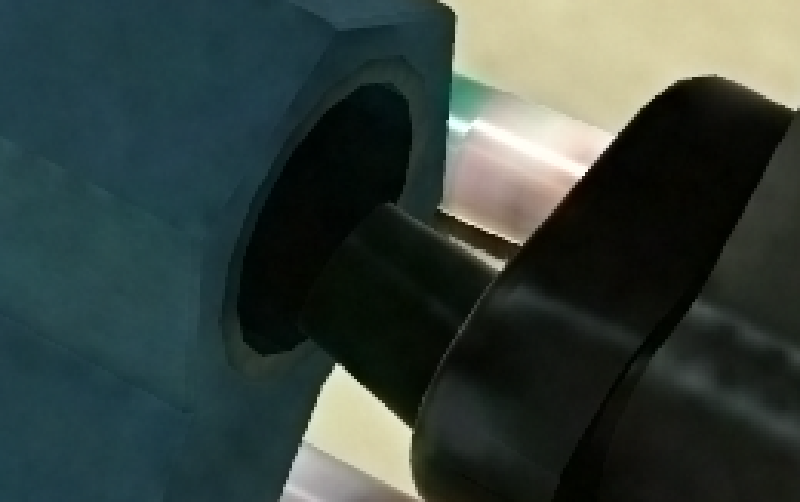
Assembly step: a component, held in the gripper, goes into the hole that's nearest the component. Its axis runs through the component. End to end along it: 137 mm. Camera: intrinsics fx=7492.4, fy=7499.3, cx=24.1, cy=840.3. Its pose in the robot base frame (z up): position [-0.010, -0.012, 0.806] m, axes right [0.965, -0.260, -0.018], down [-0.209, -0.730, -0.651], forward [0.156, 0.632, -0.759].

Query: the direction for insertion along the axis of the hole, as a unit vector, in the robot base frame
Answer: [-0.61, 0.80, 0.00]

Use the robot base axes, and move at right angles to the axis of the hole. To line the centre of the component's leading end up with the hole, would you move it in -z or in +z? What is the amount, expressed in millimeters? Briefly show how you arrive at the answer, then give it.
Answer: Move down in the image ≈ -1.8 mm, along [-0.61, -0.47, -0.63]
Move away from the camera ≈ -1.0 mm, along [0.50, 0.38, -0.77]
z: -1.8 × -0.63 + -1.0 × -0.77 = 1.9 mm
=> +z, 1.9 mm

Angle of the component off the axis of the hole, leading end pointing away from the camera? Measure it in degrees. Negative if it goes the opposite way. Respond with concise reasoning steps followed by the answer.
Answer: If it were straight, the component would be seen about 66° from end-on
It's seen about 77° from end-on
Its back end leans 77 - 66 = 11° away from the camera, so its leading end points towards the camera
=> -11

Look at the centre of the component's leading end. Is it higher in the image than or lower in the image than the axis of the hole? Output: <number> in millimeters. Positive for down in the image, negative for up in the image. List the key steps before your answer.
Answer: Leading end at x=342, y=264, hole at x=325, y=219
Gap along the axis ≈ 1.8 mm
Pushed straight in, it lands at x=317, y=251
Its miss has a component of 32.4 px down in the image
Scale that way ≈ 17.56 px/mm
Offset = 32.4 / 17.56 = 1.8 mm
=> 1.8

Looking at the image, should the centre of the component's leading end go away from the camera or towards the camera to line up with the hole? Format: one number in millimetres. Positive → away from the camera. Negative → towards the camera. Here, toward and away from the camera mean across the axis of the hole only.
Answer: -1.0

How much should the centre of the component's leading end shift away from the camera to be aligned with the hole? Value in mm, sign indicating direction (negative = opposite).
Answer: -1.0

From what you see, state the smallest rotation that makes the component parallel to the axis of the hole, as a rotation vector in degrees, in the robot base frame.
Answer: [-11, -8, 0]

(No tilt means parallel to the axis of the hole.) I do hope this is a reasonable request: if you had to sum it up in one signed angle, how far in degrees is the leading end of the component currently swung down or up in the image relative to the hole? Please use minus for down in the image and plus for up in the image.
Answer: +9°

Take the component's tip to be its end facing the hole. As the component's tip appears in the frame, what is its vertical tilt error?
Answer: Tip tilted up
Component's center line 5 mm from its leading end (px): x=410, y=316
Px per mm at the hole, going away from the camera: 7.2
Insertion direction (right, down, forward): [-0.79, -0.45, 0.41]
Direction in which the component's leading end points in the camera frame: [-0.77, -0.60, 0.22]
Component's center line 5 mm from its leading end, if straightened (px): x=413, y=302
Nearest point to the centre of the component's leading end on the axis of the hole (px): x=351, y=232
